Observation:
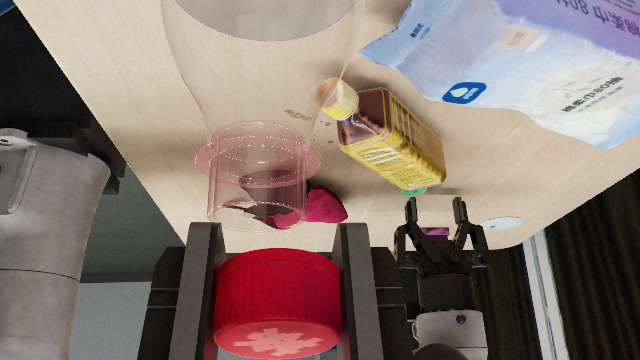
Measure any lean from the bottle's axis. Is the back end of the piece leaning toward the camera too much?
Yes

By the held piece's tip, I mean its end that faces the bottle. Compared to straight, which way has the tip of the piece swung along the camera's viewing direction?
Away from the camera

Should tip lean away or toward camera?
toward

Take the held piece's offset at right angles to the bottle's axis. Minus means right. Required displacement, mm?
5.5 mm
